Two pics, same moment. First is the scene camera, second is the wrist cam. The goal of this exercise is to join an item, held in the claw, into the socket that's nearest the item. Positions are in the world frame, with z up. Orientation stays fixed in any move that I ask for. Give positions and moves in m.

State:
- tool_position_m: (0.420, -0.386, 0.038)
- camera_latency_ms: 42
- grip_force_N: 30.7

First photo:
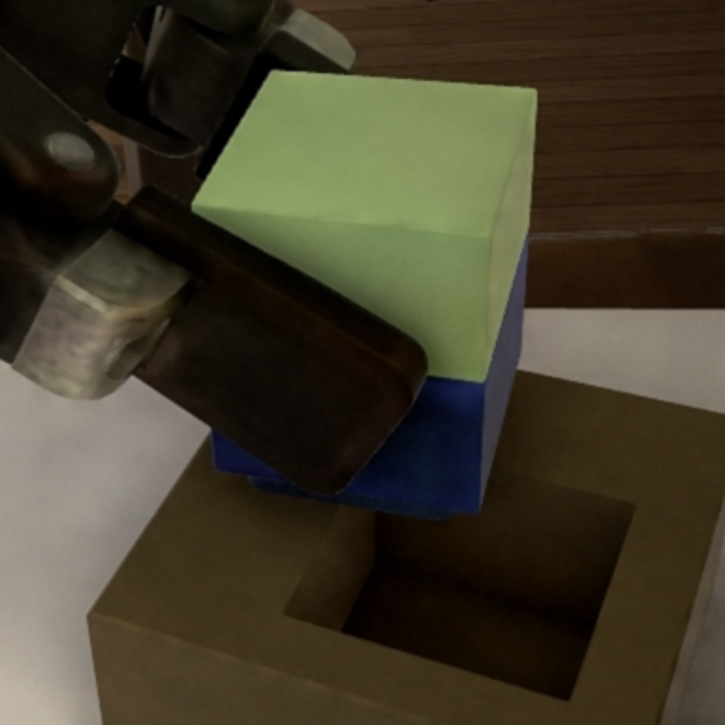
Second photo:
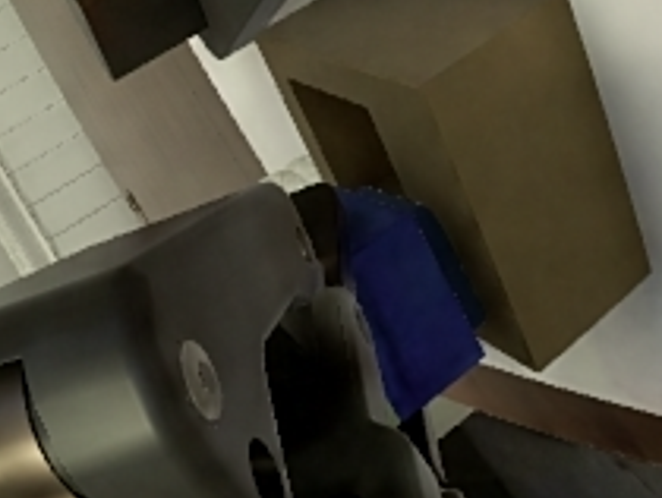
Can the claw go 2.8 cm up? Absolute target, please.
(0.420, -0.386, 0.066)
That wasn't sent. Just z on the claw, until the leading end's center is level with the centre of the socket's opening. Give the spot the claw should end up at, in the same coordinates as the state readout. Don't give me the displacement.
(0.420, -0.386, 0.037)
